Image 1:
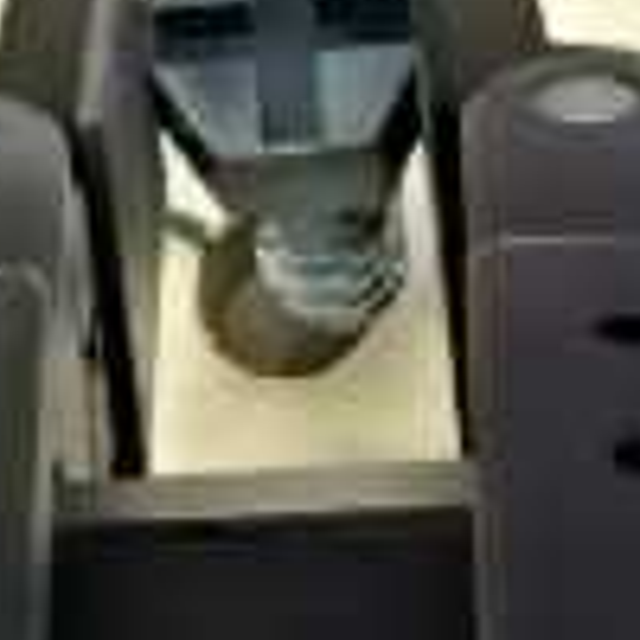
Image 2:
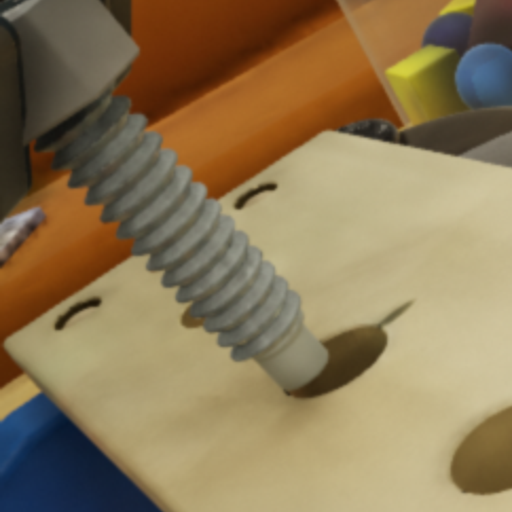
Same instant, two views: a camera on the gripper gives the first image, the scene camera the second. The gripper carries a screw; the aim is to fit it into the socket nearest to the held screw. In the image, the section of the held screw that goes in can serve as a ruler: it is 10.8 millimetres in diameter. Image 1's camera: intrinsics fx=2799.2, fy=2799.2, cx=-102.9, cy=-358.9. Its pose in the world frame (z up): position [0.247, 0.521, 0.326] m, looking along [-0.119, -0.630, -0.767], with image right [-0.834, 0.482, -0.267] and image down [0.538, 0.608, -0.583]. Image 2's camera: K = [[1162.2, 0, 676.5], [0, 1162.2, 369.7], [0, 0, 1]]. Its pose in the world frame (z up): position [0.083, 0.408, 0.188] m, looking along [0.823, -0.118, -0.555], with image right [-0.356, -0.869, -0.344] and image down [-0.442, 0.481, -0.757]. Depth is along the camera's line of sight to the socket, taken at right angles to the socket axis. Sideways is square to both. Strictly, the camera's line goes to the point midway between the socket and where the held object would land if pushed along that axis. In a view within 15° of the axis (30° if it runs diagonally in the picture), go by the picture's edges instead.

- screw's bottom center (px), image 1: (341, 287)
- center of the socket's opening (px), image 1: (286, 287)
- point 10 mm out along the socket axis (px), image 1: (265, 233)
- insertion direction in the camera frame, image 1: [0.27, 0.58, 0.77]
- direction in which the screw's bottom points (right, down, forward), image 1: [0.20, 0.51, 0.84]
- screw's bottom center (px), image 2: (306, 371)
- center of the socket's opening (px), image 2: (336, 360)
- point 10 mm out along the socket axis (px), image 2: (295, 298)
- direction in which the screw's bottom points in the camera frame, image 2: [0.44, 0.69, 0.57]
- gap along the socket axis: 2 mm
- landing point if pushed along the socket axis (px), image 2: (314, 383)
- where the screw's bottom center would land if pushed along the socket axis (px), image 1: (345, 297)
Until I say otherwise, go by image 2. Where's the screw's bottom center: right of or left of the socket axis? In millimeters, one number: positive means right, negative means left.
-4
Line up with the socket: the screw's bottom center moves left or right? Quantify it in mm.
4 mm right
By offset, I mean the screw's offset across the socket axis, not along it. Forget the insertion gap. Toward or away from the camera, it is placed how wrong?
Too much toward the camera
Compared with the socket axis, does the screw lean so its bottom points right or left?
right
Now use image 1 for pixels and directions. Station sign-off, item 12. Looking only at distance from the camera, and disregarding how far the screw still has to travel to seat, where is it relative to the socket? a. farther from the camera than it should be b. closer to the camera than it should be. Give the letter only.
b
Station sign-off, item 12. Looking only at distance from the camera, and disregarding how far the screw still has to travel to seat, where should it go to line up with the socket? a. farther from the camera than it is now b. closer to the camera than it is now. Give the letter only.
a
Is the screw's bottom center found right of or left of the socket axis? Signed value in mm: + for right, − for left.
4
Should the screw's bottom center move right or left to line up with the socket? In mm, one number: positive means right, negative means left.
-4
